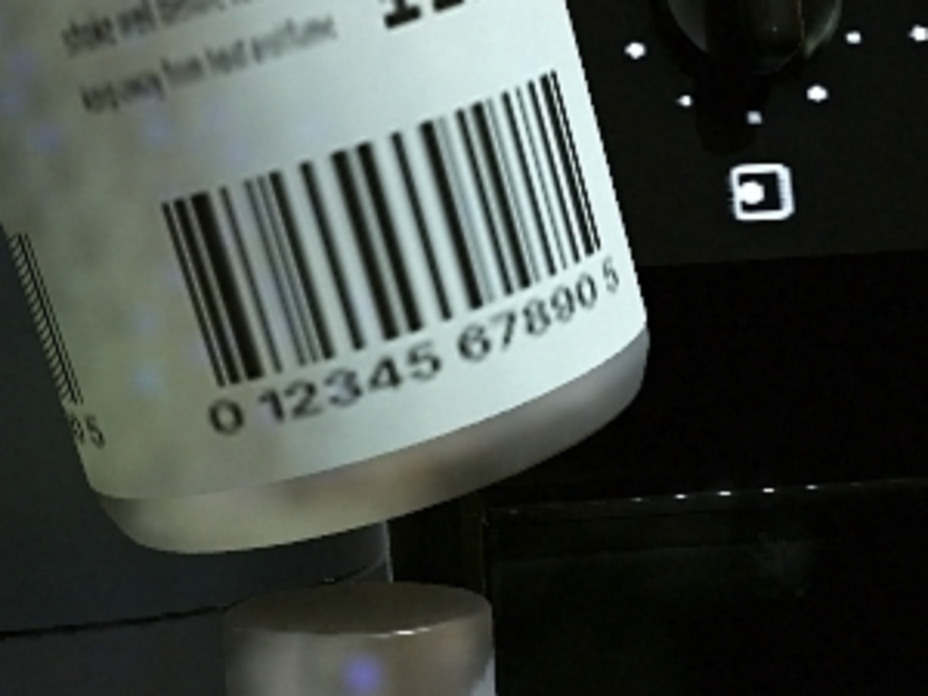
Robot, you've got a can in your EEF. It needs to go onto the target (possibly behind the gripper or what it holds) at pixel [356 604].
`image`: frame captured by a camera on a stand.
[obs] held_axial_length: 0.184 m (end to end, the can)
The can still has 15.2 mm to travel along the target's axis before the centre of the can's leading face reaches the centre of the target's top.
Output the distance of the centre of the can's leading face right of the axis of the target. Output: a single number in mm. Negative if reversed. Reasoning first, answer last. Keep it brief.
Bottom at (380, 452), target at (356, 604)
Gap along the axis ≈ 15.2 mm
Pushed straight on, it lands at (388, 613)
Its miss has a component of 31.9 px right
Scale that way ≈ 10.51 px/mm
Offset = 31.9 / 10.51 = 3.0 mm
So: 3.0
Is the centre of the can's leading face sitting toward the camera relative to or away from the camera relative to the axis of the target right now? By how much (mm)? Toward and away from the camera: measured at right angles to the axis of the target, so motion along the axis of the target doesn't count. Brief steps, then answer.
Bottom at (380, 452), target at (356, 604)
Gap along the axis ≈ 15.2 mm
Pushed straight on, it lands at (388, 613)
Its miss has a component of 10.4 px toward the camera
Scale that way ≈ 1.94 px/mm
Offset = 10.4 / 1.94 = 5.4 mm
So: toward, 5.4 mm
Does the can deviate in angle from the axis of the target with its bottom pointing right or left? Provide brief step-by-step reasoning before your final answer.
Bottom at (380, 452)
30 mm back along its center line: (286, 138)
If it were straight, that would be at (364, 123)
The difference has a component of 77.8 px left
At about 11.15 px/mm, that's 77.8 / 11.15 = 7.0 mm
Its tail end leans asin(7.0 / 30) = 13° that way, so its bottom points right
So: right
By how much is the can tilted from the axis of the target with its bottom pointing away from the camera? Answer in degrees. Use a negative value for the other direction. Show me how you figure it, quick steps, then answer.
If it were straight, the can would be seen about 84° from end-on
It's seen about 77° from end-on
Its tail end leans 84 - 77 = 7° toward the camera, so its bottom points away from the camera
So: 7
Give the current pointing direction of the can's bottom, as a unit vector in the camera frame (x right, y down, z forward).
[0.29, 0.92, 0.26]
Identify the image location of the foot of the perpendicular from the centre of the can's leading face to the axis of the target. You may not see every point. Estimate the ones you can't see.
(348, 448)
